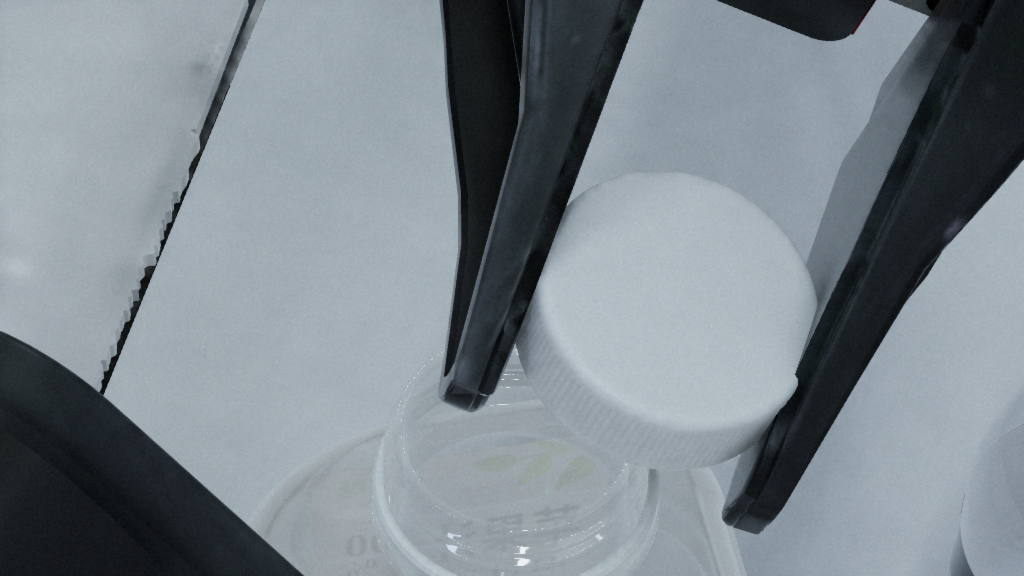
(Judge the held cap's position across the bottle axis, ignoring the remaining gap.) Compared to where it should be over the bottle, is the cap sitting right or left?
right

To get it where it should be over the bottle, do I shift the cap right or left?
left

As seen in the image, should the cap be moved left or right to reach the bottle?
Left

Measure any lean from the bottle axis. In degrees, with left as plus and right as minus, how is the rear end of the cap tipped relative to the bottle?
-14.0°

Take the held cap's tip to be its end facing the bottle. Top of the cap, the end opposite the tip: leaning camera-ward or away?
Camera-ward

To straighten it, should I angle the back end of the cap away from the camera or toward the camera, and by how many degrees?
Away from the camera, 8.5 degrees

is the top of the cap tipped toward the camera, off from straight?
yes
